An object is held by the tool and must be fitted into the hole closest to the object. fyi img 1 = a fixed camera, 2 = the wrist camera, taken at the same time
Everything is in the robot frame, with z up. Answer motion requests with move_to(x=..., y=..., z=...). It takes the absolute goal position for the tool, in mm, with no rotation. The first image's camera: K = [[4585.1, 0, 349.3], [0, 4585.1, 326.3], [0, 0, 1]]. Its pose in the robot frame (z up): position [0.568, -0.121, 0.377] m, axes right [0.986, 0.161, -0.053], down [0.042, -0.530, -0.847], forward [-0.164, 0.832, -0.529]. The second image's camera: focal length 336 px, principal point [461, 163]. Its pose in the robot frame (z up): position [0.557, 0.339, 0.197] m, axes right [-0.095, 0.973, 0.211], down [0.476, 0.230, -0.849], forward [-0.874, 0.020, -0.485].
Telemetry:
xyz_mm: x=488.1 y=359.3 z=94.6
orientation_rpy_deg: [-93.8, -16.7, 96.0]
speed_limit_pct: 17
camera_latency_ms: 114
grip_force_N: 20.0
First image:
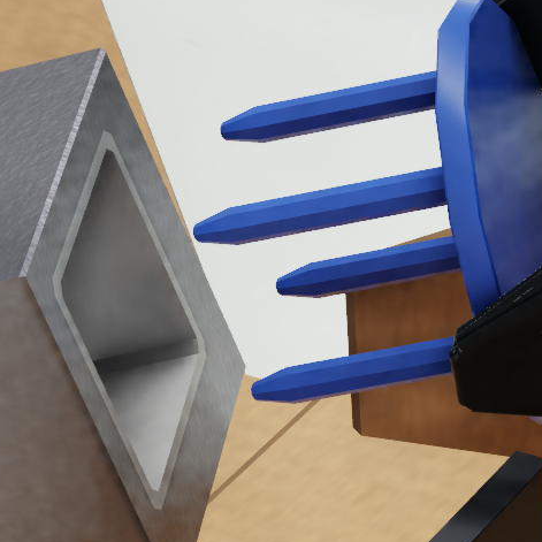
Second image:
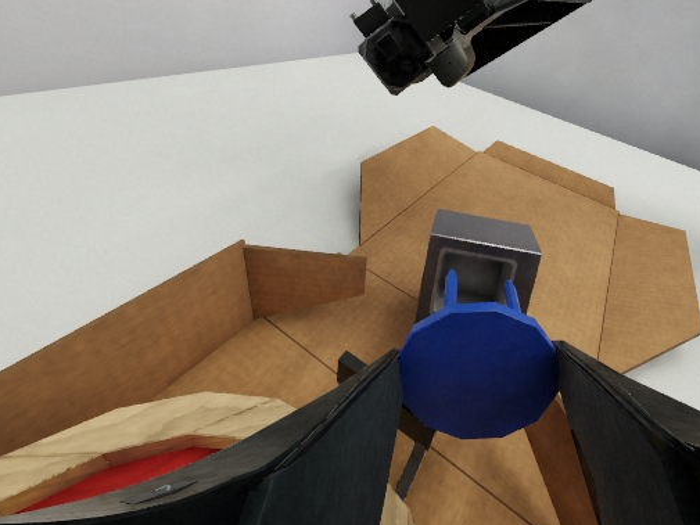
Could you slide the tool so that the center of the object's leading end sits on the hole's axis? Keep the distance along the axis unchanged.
move_to(x=489.5, y=359.6, z=89.9)
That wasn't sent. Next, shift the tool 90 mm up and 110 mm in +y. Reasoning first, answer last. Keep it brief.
Now at x=488.1 y=359.3 z=94.6
Move by x=0.0 y=110.0 z=90.0
x: 488.1 + 0.0 = 488.1
y: 359.3 + 110.0 = 469.3
z: 94.6 + 90.0 = 184.6
=> move_to(x=488.1, y=469.3, z=184.6)
